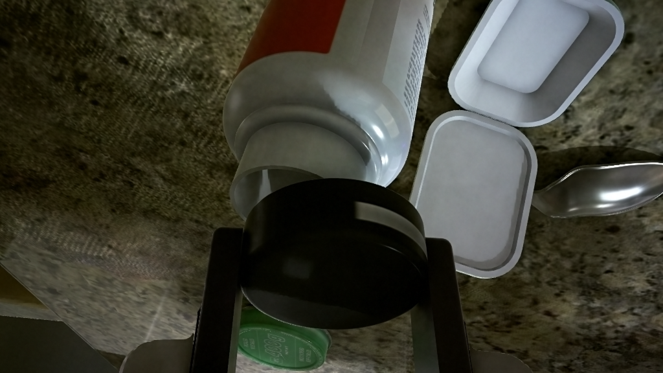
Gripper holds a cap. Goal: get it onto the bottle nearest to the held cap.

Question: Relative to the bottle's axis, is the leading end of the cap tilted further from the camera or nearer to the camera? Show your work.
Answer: Leading end at (334, 233)
10 mm back along its center line: (334, 272)
If it were straight, that would be at (324, 271)
The difference has a component of 1.1 px nearer to the camera
At about 2.35 px/mm, that's 1.1 / 2.35 = 0.5 mm
Its tail end leans asin(0.5 / 10) = 3° that way, so its leading end points further from the camera
So: further
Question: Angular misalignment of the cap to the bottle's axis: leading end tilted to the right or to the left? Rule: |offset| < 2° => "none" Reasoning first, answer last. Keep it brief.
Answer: Leading end at (334, 233)
10 mm back along its center line: (334, 272)
If it were straight, that would be at (324, 271)
The difference has a component of 9.0 px to the right
At about 4.67 px/mm, that's 9.0 / 4.67 = 1.9 mm
Its tail end leans asin(1.9 / 10) = 11° that way, so its leading end points to the left
So: left
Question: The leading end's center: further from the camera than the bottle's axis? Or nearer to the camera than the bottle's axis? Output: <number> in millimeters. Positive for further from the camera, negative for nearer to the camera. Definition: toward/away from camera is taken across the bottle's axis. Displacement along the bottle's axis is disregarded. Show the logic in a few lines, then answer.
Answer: Leading end at (334, 233), bottle at (292, 208)
Gap along the axis ≈ 8.7 mm
Pushed straight on, it lands at (341, 202)
Its miss has a component of 18.4 px nearer to the camera
Scale that way ≈ 2.44 px/mm
Offset = 18.4 / 2.44 = 7.5 mm
So: -7.5
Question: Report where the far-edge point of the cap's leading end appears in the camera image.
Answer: (320, 278)
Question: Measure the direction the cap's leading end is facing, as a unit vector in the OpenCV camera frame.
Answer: [0.00, -0.78, 0.63]
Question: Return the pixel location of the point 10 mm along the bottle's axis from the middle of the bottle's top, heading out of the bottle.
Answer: (282, 242)
